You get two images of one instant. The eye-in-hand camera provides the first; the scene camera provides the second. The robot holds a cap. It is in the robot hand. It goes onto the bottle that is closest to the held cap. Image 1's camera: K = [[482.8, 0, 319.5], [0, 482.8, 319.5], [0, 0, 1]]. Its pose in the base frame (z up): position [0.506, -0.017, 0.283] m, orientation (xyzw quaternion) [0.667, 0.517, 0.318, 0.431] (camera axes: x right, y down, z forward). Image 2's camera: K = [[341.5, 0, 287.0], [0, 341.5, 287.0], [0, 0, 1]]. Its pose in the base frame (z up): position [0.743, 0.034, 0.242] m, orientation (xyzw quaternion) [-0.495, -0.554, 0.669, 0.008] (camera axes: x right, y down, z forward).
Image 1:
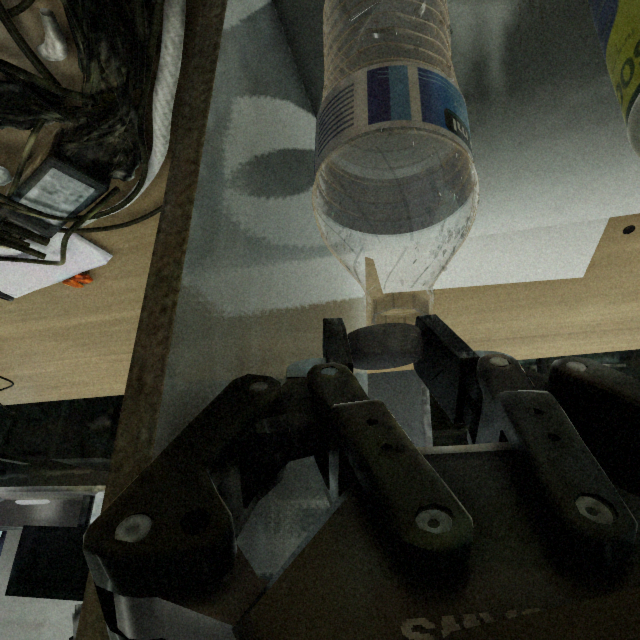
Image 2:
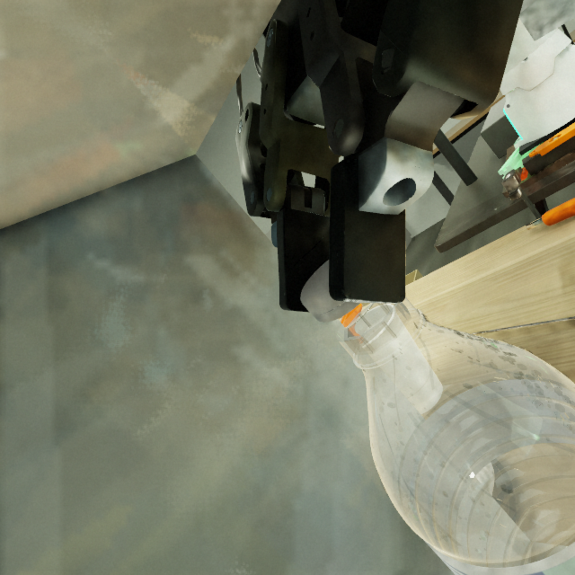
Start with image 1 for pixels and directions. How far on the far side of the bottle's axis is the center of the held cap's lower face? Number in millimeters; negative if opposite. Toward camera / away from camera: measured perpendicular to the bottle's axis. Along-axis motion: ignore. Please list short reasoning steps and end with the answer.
Image 1: leading end at x=381, y=335, bottle at x=399, y=319
Image 2: leading end at x=347, y=292, bottle at x=369, y=317
Let g be the gap along the axis, d the offset away from image 1's camera, and s the offset to the right in image 1
s ≈ -6.5 mm
In image 1 it looks 5.0 mm out along the axis: 0.91 g + 0.42 d + 0.01 s = 5.0
In image 2 it looks -0.4 mm across the axis (right is positive): -0.73 d + 0.68 s = -0.4
Solving: g = 8.1 mm, d = -5.5 mm
So: -5.5
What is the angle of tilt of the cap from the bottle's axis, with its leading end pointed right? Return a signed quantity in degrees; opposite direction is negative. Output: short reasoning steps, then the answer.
Leading end at x=381, y=335
10 mm back along its center line: x=385, y=363
If it were straight, that would be at x=382, y=362
The difference has a component of 2.7 px right
At about 2.99 px/mm, that's 2.7 / 2.99 = 0.9 mm
Its rear end leans asin(0.9 / 10) = 5° that way, so its leading end points left
So: -5
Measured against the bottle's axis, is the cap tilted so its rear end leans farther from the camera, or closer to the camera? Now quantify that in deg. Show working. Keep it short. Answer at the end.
Leading end at x=381, y=335
10 mm back along its center line: x=385, y=363
If it were straight, that would be at x=382, y=362
The difference has a component of 1.2 px farther from the camera
At about 1.03 px/mm, that's 1.2 / 1.03 = 1.2 mm
Its rear end leans asin(1.2 / 10) = 7° that way, so its leading end points closer to the camera
So: 7° farther
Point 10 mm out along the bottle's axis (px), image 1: x=401, y=345
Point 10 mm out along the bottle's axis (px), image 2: x=348, y=292
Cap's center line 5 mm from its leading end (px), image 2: x=337, y=282
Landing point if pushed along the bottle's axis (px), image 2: x=363, y=311
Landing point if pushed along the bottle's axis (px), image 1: x=380, y=313
